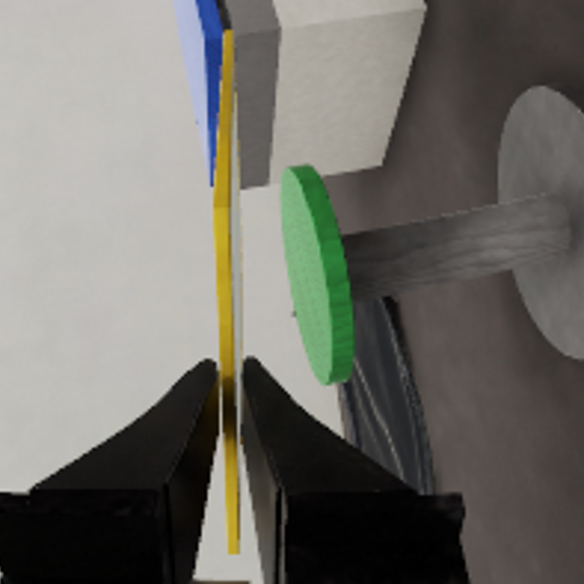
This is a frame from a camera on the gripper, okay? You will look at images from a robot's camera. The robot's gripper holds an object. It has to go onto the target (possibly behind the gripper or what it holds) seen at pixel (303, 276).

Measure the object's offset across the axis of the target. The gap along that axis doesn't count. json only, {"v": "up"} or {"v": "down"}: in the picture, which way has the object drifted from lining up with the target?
{"v": "up"}
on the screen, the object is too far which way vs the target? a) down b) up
b
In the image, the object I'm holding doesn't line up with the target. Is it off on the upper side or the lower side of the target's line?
upper
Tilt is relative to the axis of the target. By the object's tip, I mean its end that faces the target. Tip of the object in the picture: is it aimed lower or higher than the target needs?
lower
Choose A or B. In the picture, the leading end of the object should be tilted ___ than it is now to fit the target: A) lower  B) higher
B
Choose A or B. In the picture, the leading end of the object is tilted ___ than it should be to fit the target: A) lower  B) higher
A
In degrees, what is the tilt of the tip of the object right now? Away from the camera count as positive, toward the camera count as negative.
-6°
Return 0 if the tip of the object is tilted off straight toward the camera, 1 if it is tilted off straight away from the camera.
0
